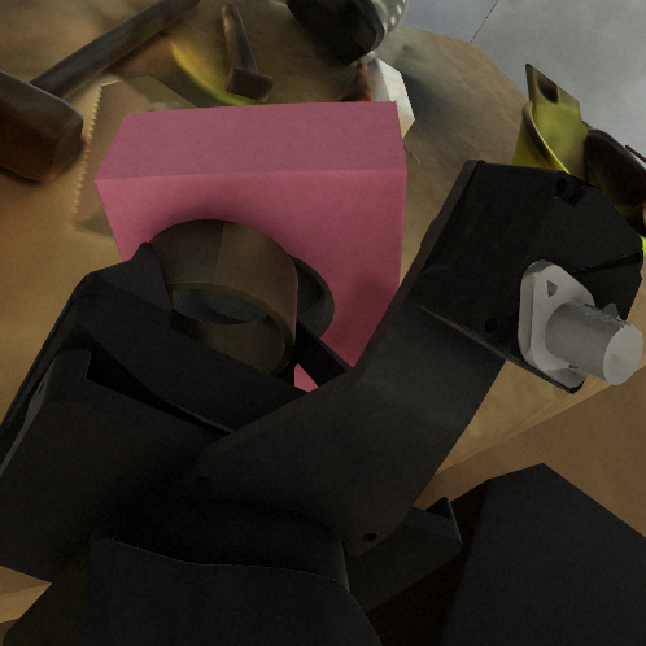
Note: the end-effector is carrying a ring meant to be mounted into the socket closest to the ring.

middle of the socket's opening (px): (249, 306)
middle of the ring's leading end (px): (217, 278)
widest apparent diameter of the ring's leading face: 159 px
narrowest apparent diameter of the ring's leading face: 109 px
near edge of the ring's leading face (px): (225, 219)
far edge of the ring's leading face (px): (211, 327)
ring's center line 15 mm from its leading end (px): (212, 311)
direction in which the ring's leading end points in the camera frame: [0.10, -0.74, 0.66]
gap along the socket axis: 2.7 mm
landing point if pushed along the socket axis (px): (218, 272)
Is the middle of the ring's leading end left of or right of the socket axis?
left
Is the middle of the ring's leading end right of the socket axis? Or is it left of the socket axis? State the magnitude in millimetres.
12.9 mm left
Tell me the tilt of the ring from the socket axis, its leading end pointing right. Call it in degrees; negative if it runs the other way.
-1
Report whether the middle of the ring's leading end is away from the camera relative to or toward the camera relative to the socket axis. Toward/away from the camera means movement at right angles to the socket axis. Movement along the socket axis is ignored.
toward
